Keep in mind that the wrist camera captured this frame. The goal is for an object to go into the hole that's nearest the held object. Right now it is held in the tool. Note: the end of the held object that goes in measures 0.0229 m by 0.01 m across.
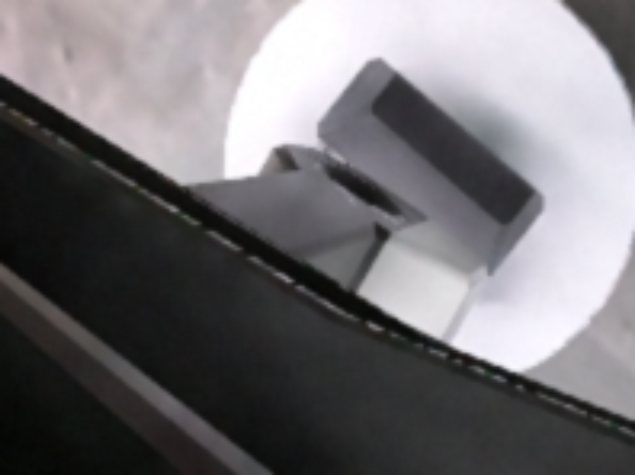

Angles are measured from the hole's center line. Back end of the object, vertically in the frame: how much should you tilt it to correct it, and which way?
4°, down

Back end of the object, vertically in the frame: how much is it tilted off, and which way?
4°, up

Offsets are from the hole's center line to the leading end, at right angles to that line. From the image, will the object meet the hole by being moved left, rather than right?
No

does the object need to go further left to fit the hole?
no

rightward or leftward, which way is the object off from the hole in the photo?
leftward

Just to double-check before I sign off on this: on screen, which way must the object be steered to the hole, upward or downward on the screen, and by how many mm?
Upward, 7.0 mm

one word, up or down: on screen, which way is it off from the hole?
down

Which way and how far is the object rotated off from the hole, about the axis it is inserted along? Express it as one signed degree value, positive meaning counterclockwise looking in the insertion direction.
+9°

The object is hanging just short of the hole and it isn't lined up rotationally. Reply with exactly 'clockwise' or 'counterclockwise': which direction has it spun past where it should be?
counterclockwise

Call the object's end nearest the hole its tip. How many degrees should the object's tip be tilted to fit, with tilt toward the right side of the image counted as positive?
-5°

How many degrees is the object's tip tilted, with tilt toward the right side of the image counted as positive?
5°
